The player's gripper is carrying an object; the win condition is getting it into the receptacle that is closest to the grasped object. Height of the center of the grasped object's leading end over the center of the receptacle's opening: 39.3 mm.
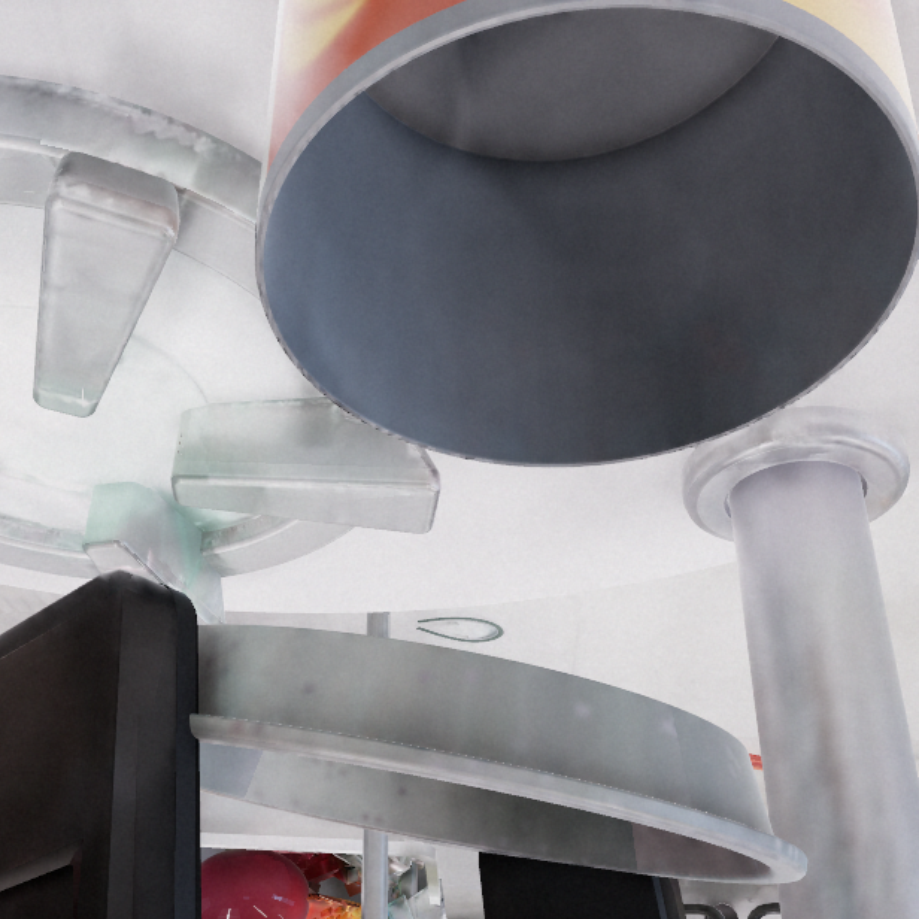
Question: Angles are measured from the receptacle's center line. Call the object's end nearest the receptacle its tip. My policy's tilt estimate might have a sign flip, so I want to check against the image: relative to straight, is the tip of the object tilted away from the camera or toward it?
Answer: The tip is tilted toward the camera.

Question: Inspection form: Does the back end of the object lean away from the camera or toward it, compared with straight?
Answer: The back end leans 11° away from the camera.

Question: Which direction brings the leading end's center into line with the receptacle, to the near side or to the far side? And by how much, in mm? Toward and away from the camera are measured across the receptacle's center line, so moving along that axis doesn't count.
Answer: near side, 12.0 mm

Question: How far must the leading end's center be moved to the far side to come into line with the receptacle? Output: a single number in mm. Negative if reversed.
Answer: -12.0

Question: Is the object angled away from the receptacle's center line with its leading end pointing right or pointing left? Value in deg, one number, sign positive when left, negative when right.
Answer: -9

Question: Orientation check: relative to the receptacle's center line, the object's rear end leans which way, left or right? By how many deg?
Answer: left, 9 degrees

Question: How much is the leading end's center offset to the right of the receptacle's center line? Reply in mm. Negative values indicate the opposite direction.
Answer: -13.8

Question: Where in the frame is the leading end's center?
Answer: x=428, y=712

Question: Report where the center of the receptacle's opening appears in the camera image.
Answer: x=573, y=290

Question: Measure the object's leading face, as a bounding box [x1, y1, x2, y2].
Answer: [123, 621, 753, 778]

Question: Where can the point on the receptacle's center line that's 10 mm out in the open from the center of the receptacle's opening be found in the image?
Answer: x=577, y=372

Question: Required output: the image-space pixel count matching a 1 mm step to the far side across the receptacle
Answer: 7.1

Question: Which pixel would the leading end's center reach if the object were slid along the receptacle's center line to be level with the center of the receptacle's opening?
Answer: x=438, y=371

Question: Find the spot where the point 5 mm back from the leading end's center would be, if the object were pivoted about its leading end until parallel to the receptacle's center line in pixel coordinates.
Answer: x=426, y=764

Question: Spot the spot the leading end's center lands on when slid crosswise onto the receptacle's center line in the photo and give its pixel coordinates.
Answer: x=589, y=660
